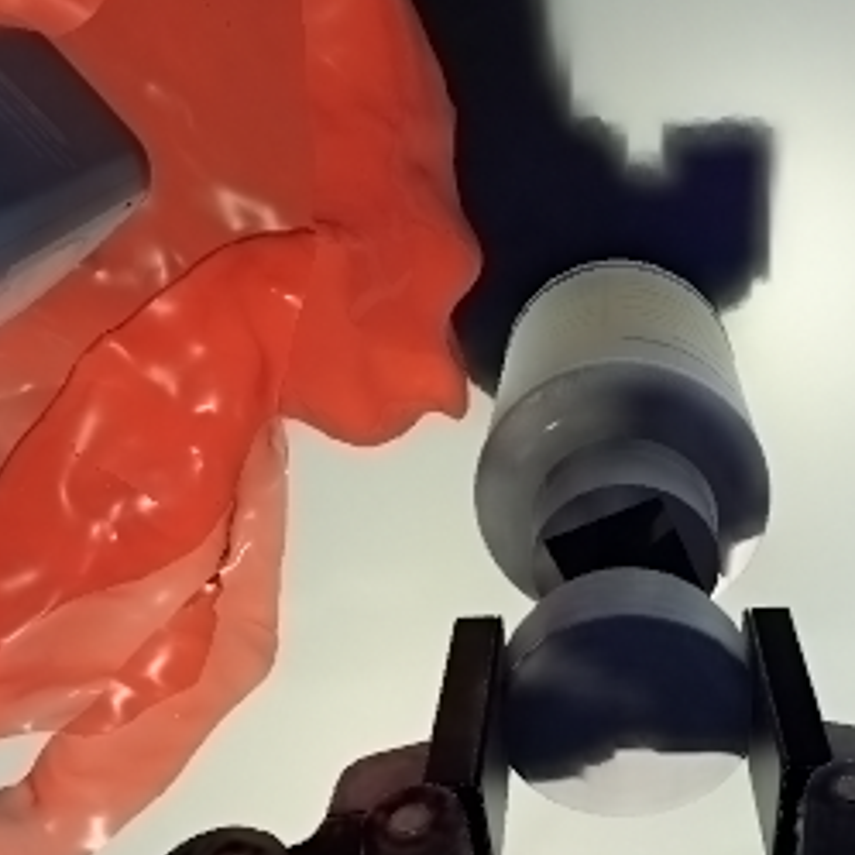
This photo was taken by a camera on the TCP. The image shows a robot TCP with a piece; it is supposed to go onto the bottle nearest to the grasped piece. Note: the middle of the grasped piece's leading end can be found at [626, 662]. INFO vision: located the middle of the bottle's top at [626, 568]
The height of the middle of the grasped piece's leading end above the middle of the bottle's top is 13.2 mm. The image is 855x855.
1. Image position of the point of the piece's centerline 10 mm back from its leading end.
[628, 701]
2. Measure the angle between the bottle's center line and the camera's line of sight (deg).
32
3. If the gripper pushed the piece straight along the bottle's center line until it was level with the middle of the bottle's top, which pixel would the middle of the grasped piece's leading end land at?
[625, 616]
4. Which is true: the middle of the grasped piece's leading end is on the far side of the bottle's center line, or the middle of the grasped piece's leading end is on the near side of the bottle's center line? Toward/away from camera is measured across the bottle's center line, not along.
far side
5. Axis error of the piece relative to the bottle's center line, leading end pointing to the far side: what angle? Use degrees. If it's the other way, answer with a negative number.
+1
